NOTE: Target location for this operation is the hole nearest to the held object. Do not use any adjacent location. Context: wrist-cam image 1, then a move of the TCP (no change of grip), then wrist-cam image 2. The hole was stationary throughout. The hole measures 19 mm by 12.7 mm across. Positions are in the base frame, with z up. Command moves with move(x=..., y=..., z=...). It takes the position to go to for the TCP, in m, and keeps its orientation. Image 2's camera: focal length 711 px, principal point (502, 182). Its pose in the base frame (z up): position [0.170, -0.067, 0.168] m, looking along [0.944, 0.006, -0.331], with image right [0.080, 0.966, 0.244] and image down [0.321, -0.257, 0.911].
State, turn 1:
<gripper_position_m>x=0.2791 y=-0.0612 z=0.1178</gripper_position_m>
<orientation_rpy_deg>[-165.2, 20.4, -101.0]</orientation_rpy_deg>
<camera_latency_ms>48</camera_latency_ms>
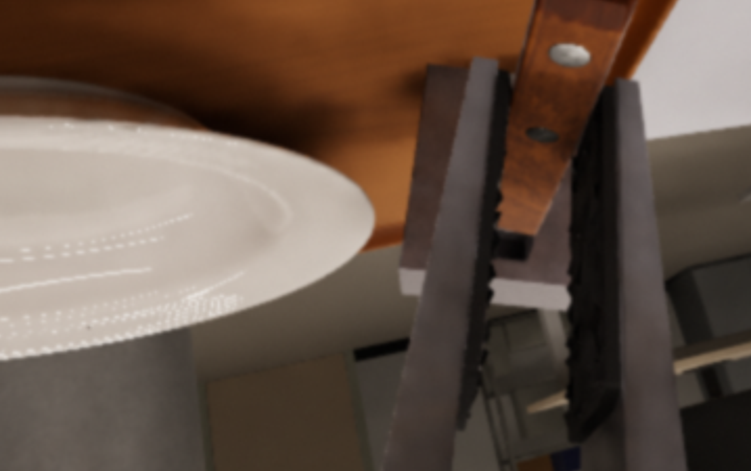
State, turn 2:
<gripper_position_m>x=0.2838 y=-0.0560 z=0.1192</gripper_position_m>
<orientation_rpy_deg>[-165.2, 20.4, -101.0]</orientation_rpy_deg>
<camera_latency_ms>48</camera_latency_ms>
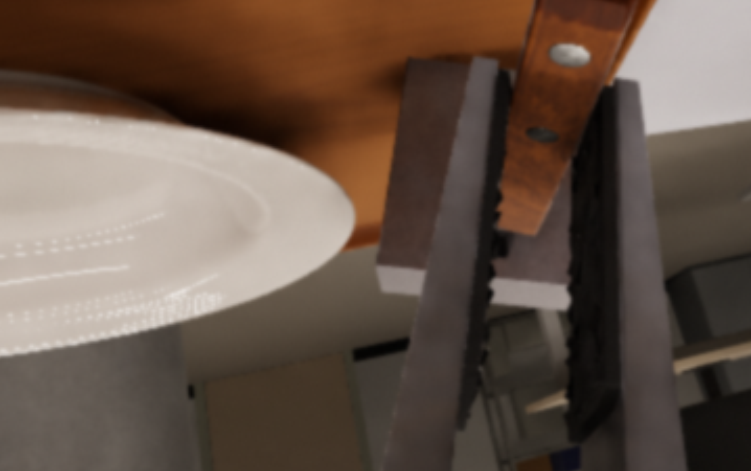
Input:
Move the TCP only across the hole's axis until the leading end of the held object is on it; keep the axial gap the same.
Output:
move(x=0.2828, y=-0.0612, z=0.1156)

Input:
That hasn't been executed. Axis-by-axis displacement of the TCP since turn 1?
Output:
x=0.0047 y=0.0052 z=0.0014
